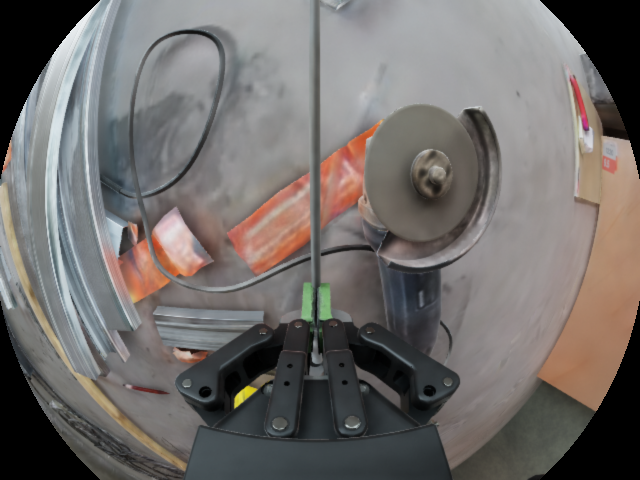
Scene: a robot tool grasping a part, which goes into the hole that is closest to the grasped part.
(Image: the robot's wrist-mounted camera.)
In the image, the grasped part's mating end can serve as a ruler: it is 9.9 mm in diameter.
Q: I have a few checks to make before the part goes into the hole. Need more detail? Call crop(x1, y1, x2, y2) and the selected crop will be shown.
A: crop(270, 310, 370, 410)
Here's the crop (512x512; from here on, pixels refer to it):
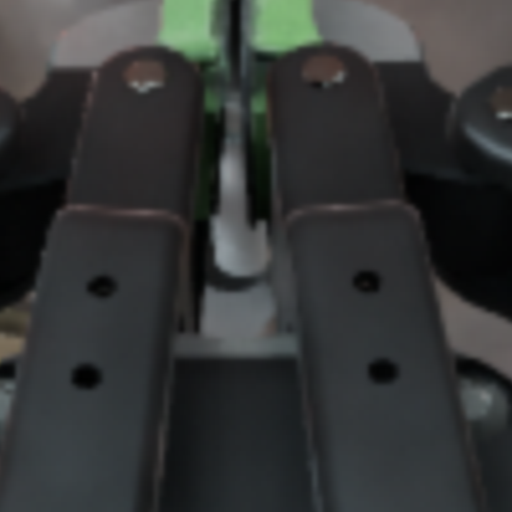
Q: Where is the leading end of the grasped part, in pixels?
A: [242, 260]
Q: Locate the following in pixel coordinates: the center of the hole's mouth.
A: [231, 265]
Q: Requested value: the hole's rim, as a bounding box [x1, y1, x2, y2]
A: [193, 239, 268, 291]
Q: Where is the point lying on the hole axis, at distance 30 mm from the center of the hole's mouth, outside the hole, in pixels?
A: [238, 146]
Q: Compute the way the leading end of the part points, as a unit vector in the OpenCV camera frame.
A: [0.00, 0.92, 0.38]
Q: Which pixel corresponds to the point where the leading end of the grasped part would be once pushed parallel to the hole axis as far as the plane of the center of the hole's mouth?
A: [241, 275]
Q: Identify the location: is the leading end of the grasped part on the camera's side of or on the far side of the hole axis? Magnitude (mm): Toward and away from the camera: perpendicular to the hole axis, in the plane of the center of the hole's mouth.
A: camera's side, 2.4 mm
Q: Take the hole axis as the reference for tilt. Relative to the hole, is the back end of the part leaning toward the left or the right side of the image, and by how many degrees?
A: Toward the left side, 2.9 degrees
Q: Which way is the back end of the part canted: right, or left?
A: It's canted left.
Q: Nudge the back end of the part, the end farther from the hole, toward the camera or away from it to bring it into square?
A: Away from it
